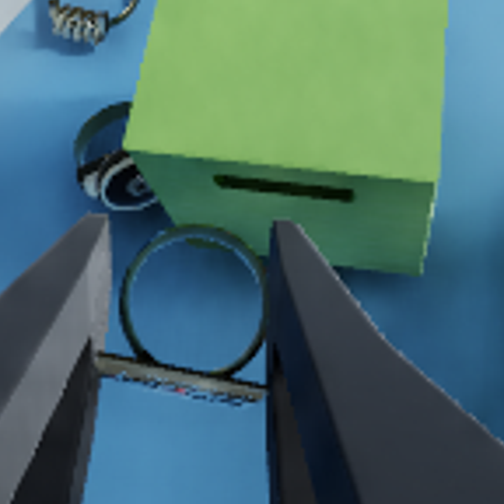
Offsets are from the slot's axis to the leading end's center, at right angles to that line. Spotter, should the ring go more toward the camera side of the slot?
No

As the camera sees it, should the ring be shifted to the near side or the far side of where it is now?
the far side

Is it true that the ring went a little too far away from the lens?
No

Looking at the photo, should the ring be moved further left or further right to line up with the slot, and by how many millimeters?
Further right, 9.2 mm

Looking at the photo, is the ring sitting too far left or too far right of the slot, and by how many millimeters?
Too far left, 9.2 mm
